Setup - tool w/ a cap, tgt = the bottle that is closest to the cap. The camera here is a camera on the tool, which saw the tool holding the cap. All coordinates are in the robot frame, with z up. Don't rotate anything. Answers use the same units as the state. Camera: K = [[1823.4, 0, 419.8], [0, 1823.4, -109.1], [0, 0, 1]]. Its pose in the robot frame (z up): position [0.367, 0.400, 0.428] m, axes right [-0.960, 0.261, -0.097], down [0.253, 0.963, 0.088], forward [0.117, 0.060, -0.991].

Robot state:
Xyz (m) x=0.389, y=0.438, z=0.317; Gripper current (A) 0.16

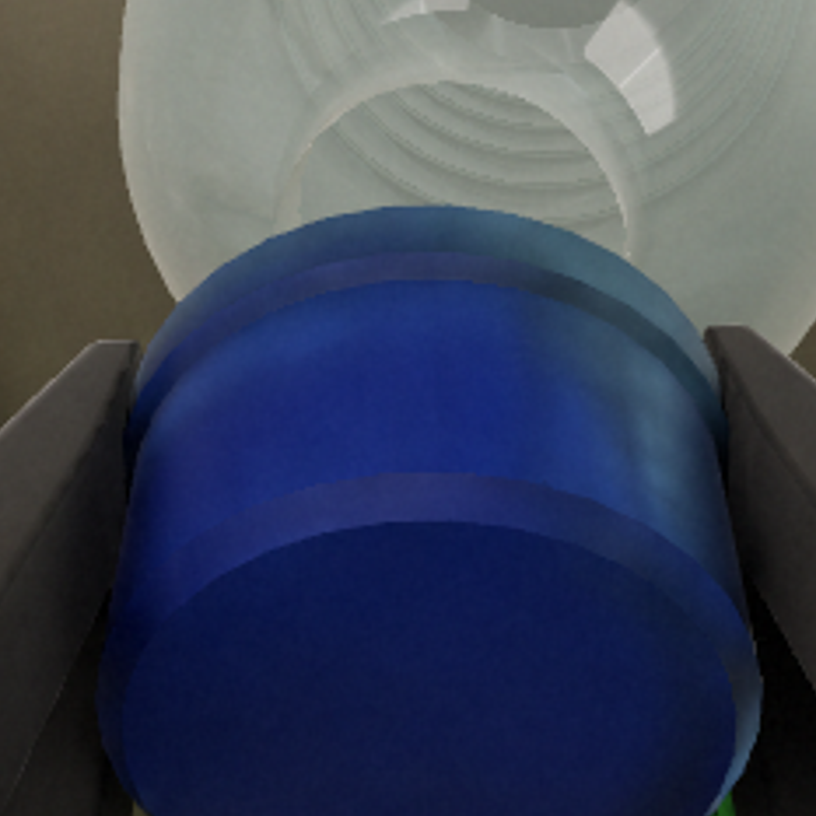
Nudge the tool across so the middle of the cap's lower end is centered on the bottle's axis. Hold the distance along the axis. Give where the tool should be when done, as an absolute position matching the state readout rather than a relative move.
x=0.389, y=0.434, z=0.317
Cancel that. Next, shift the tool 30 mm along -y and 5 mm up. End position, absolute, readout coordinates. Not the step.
x=0.389, y=0.408, z=0.322
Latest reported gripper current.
0.16 A
